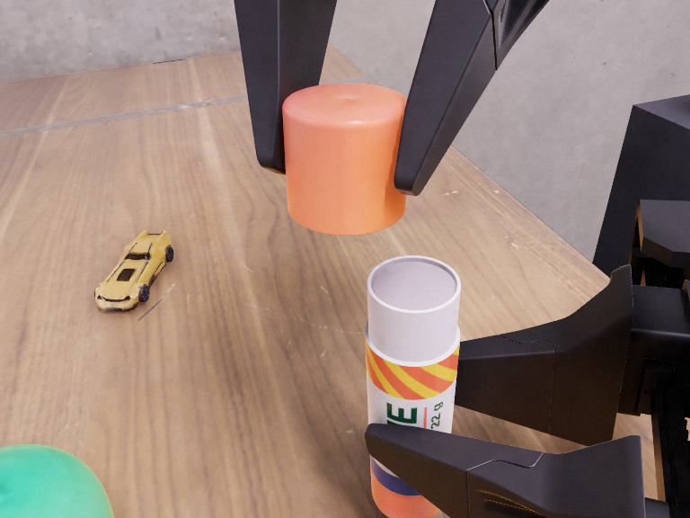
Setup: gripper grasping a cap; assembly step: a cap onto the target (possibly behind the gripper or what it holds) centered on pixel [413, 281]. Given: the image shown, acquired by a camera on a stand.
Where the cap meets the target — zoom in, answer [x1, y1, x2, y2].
[150, 0, 520, 370]
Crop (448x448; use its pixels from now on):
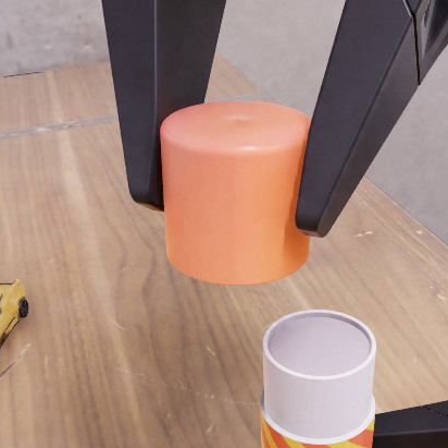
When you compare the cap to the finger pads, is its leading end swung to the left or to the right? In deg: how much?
0°
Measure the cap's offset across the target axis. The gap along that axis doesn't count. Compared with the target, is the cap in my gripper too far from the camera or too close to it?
It's too close to the camera.
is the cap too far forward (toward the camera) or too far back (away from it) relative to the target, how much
too far forward, 3.7 mm
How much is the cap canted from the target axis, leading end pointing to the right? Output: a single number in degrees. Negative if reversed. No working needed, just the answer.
-3
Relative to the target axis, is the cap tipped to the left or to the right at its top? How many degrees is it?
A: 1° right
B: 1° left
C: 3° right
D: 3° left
C
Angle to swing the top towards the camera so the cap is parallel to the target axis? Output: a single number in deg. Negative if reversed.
2
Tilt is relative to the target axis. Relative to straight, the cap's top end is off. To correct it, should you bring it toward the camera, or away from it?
toward
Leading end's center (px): (237, 249)
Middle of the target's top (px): (318, 341)
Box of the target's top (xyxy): [262, 309, 376, 378]
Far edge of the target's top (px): (315, 308)
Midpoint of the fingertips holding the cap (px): (240, 223)
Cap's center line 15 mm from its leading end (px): (238, 175)
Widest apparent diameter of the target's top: 114 px
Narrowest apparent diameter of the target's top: 69 px
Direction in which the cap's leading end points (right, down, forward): [0.00, 0.84, 0.55]
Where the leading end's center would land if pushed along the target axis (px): (244, 353)
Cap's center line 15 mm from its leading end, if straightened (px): (233, 176)
